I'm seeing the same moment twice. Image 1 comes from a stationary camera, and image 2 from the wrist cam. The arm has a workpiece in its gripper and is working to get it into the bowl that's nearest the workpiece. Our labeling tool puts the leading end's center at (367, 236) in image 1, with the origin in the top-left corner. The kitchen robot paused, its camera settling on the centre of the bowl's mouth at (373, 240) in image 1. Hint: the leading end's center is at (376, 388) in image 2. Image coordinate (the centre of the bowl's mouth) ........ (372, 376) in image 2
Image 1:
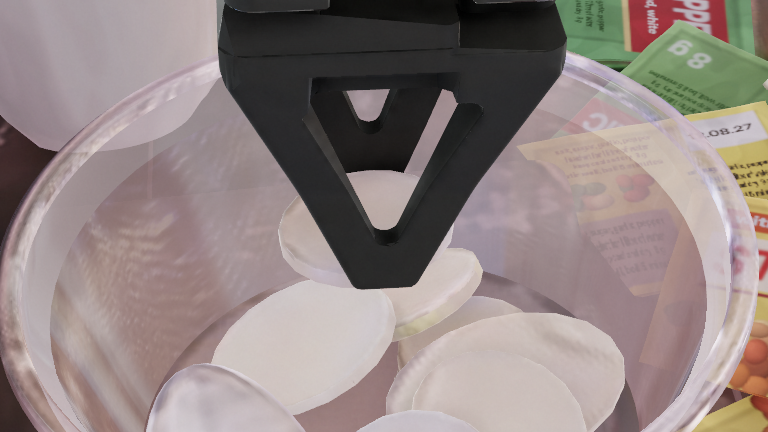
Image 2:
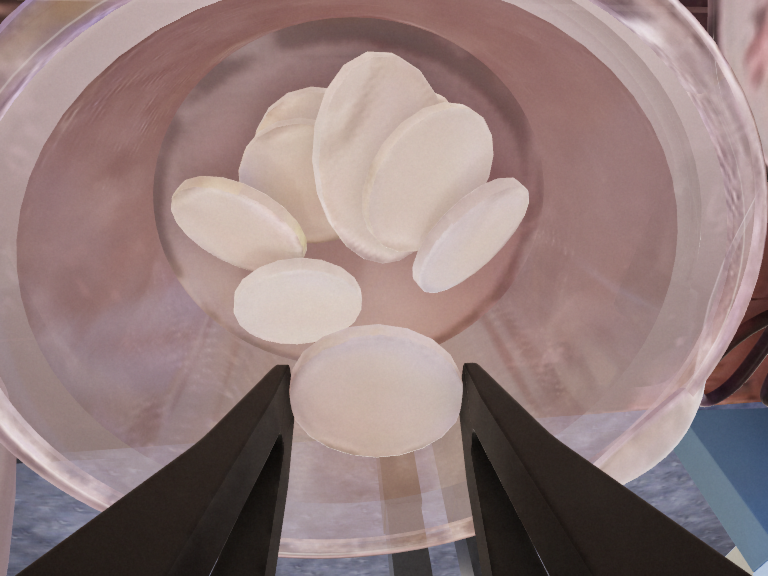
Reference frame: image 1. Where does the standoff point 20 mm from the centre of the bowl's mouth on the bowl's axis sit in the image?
(368, 176)

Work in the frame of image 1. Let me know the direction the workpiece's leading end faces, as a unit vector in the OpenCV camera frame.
[0.06, 0.79, 0.61]

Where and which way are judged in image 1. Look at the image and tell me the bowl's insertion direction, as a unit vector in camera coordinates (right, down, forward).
[0.06, 0.75, 0.66]

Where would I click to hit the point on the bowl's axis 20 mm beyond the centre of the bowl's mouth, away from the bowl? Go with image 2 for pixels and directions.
(380, 449)

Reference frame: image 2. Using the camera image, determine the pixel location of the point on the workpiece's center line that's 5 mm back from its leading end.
(377, 405)

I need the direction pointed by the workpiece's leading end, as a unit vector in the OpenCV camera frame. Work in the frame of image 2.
[-0.05, -0.60, 0.80]

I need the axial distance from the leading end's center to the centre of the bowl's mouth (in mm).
2.4 mm

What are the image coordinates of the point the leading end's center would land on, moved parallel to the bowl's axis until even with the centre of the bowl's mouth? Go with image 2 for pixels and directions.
(375, 380)

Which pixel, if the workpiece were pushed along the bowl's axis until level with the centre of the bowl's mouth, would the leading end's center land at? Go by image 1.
(367, 243)

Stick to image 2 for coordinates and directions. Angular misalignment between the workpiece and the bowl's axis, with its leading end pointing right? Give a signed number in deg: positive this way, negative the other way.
+3.2

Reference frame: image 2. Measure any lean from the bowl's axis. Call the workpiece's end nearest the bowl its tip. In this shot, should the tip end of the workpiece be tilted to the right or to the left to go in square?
It should be tilted to the left.

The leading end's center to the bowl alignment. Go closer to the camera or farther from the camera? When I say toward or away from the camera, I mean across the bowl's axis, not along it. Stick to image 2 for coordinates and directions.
closer

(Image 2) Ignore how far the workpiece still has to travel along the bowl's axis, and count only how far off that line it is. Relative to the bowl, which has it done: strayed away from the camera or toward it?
away

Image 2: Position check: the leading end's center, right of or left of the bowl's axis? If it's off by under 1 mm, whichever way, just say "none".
none

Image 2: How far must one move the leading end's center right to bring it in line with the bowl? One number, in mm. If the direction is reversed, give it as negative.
-0.6
